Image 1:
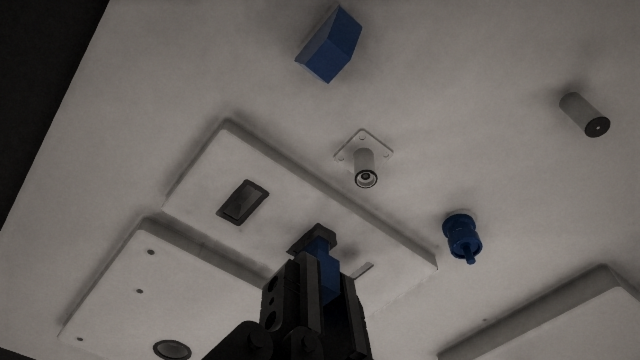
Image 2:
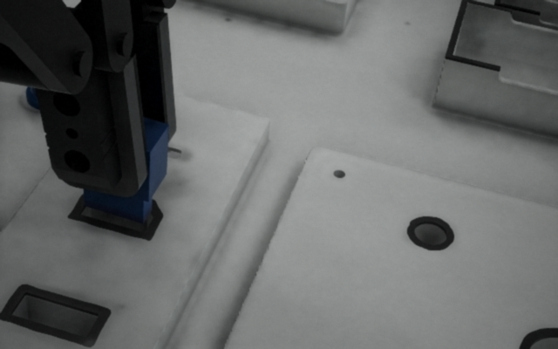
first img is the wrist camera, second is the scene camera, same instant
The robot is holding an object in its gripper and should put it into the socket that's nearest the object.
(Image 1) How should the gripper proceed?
It's lined up and straight, so push it straight in.
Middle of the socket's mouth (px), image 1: (313, 245)
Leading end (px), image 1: (313, 249)
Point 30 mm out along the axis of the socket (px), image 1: (311, 301)
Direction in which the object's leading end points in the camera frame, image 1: [0.02, -0.62, 0.79]
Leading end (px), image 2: (119, 205)
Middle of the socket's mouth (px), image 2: (120, 211)
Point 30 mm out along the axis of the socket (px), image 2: (117, 122)
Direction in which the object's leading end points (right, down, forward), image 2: [-0.11, 0.75, 0.66]
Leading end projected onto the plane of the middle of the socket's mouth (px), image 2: (119, 211)
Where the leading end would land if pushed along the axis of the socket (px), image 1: (313, 245)
